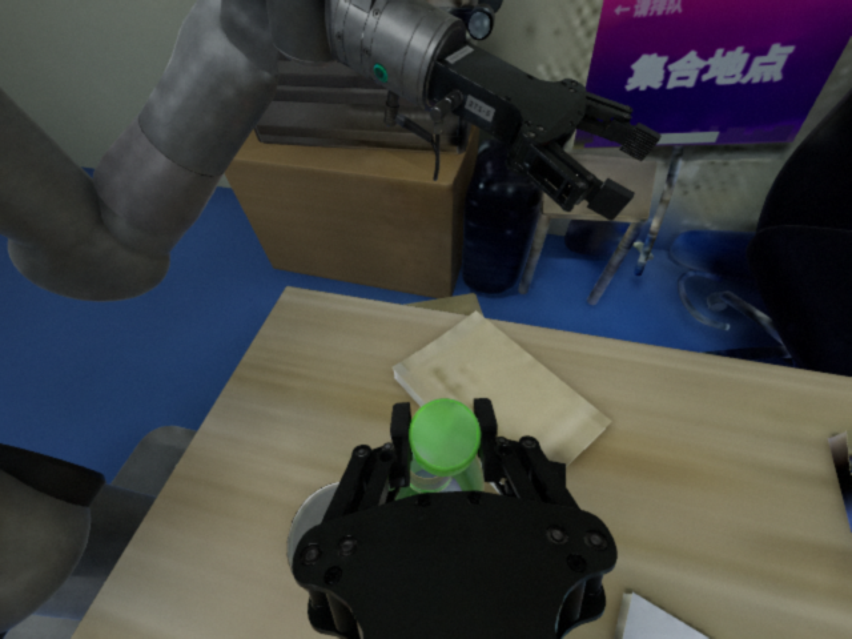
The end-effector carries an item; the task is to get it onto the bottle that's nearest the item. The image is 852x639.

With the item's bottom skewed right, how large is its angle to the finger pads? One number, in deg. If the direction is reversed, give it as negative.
0

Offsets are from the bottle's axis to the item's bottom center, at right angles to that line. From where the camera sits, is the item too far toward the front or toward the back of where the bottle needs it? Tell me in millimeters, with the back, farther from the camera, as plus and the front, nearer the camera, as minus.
+1.9 mm

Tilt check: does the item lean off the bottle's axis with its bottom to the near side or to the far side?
Far side

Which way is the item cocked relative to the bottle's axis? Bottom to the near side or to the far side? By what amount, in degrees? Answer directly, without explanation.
Far side, 8°
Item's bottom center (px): (444, 440)
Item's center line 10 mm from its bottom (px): (443, 435)
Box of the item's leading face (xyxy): [410, 407, 478, 476]
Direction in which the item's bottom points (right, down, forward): [0.05, 0.47, 0.88]
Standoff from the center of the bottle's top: 11.2 mm
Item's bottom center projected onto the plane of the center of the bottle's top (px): (444, 448)
